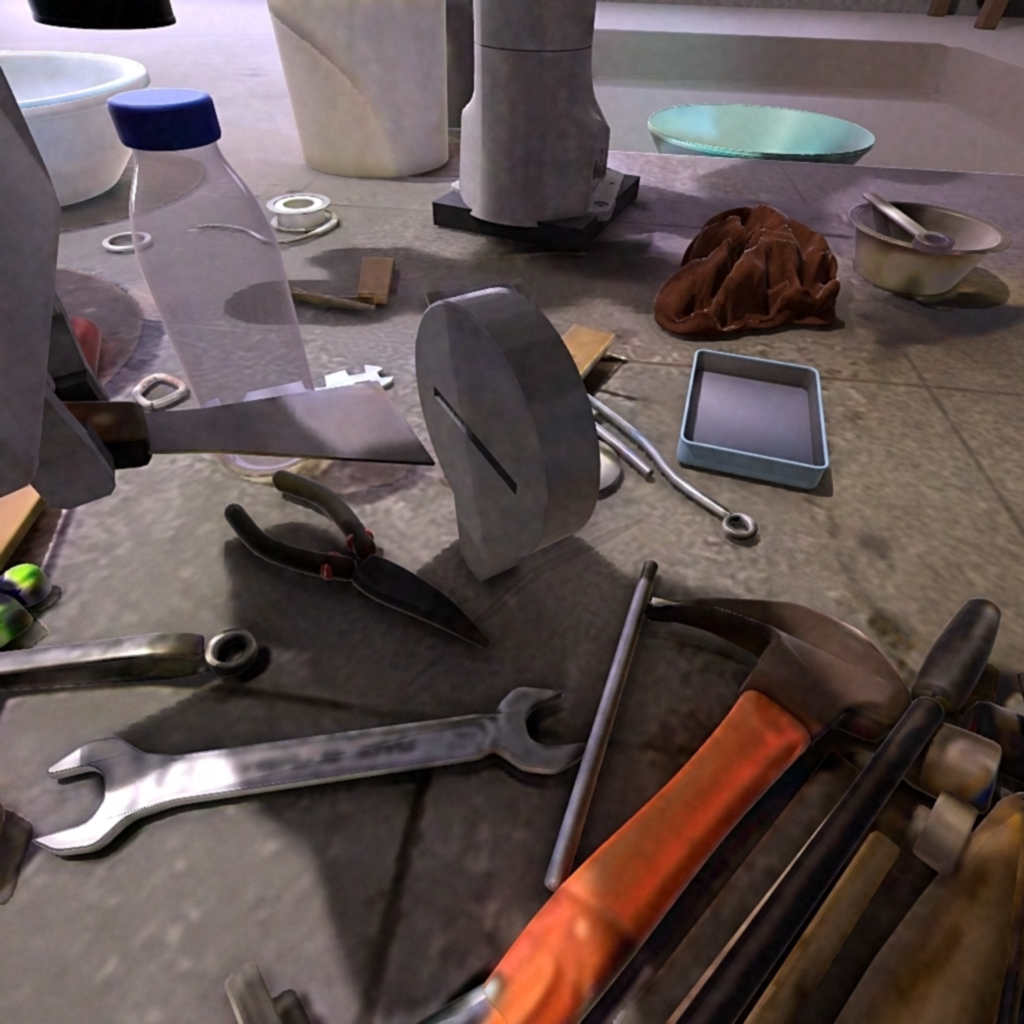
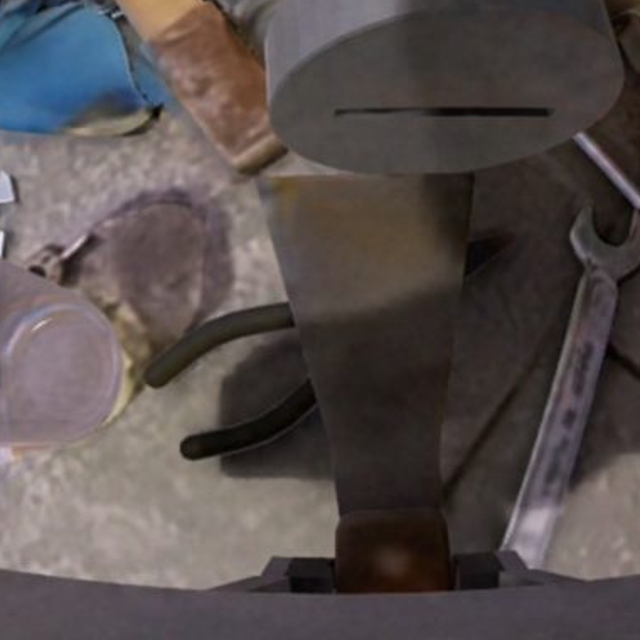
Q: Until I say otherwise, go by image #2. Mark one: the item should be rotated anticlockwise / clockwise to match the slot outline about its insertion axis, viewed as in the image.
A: clockwise
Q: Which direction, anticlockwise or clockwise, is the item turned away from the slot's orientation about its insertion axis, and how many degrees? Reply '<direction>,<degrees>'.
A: anticlockwise,3
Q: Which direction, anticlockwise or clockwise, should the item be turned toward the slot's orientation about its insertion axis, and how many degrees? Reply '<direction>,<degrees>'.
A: clockwise,3
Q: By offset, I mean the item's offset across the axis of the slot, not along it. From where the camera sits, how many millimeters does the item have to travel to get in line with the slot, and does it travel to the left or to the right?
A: 26.1 mm, to the right
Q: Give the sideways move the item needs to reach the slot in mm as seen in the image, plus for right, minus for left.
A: +26.1 mm
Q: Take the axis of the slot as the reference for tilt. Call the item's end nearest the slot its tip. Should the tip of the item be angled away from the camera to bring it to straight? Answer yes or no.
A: no
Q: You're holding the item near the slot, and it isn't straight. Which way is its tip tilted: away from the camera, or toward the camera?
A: away
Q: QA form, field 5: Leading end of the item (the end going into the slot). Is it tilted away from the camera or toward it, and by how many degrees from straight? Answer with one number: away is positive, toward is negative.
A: 16°
